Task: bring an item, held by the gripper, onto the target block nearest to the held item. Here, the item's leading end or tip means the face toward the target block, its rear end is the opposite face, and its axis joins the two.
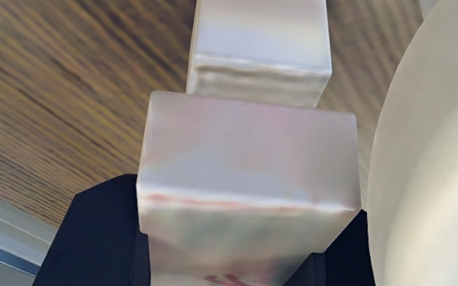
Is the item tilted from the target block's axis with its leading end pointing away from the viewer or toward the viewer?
Toward
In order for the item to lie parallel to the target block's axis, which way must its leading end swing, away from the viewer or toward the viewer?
Away
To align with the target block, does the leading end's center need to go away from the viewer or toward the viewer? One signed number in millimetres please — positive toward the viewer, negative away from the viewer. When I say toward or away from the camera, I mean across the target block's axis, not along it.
-7
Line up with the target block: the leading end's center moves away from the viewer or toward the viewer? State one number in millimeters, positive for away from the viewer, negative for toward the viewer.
7
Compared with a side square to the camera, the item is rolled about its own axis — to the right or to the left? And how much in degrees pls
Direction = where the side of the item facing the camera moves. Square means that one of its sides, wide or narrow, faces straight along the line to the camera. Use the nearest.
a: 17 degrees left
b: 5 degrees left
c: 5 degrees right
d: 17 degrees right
c
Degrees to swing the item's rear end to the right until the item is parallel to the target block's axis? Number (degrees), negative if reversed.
1
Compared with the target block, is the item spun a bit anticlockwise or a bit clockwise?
anticlockwise
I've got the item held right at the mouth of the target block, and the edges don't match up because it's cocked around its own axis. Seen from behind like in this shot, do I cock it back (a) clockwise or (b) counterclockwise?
a
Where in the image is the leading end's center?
(230, 186)
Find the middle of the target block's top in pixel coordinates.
(250, 106)
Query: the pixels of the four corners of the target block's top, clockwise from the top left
(192, 53), (334, 72), (297, 148), (180, 134)
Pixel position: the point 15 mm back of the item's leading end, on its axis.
(225, 266)
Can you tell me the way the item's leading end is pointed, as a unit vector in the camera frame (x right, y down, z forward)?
[0.06, -0.87, 0.48]
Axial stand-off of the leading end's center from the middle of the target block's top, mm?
24 mm
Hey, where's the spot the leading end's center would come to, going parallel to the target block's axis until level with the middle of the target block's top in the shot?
(234, 84)
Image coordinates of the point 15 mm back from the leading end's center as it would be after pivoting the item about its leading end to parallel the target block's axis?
(226, 264)
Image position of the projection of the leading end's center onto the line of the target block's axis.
(248, 205)
